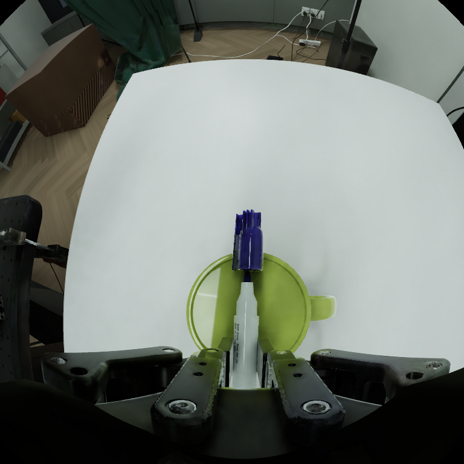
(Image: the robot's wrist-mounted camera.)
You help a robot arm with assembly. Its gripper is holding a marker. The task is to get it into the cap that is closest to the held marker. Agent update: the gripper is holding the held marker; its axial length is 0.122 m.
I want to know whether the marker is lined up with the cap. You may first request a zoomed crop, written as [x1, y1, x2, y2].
[190, 240, 290, 340]
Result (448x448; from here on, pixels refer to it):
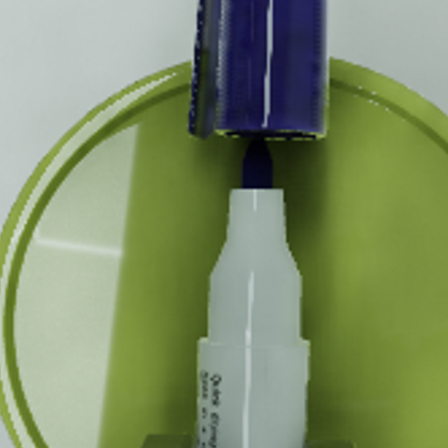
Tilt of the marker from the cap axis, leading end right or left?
Left
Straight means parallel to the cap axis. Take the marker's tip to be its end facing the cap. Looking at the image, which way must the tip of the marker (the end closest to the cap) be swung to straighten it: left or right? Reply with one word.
right
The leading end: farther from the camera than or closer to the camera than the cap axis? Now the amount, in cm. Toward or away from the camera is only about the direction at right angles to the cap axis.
Can't tell exactly from this view: probably between 1.3 cm closer and 0.5 cm farther. I'd look again from closer, or from another side.
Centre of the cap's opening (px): [270, 134]
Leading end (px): [257, 136]
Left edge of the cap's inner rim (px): [223, 132]
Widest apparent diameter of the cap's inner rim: 94 px
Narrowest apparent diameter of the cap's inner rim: 8 px
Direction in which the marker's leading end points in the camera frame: [0.03, -0.96, 0.28]
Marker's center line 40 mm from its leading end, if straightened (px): [242, 420]
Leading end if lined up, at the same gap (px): [270, 137]
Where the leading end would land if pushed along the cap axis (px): [258, 134]
